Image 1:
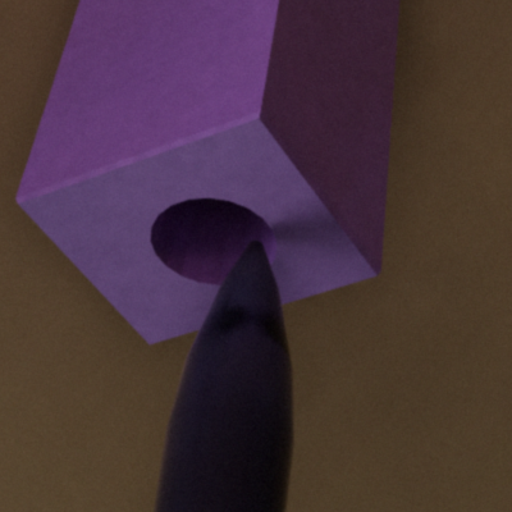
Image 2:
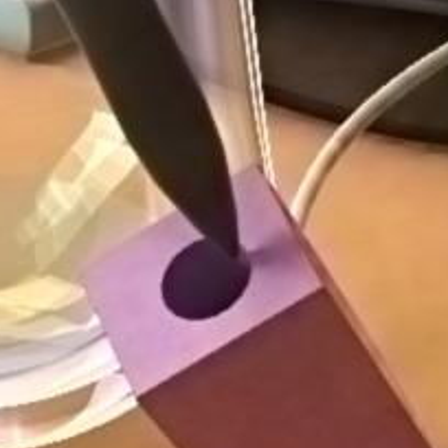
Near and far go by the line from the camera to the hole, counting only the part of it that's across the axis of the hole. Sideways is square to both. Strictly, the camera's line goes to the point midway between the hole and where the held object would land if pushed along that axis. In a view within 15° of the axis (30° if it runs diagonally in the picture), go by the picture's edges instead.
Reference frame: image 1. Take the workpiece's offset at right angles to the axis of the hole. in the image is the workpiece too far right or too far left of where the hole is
too far right
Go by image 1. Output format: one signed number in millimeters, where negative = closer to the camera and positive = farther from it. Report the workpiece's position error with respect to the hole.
-2.2
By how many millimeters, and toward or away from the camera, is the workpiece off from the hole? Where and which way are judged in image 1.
2.2 mm toward the camera.
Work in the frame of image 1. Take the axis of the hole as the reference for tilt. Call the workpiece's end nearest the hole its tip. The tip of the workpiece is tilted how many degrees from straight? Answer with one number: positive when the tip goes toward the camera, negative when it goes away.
-8.2°
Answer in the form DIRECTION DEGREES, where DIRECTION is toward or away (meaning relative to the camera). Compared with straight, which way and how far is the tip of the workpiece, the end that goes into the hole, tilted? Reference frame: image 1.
away 8.2
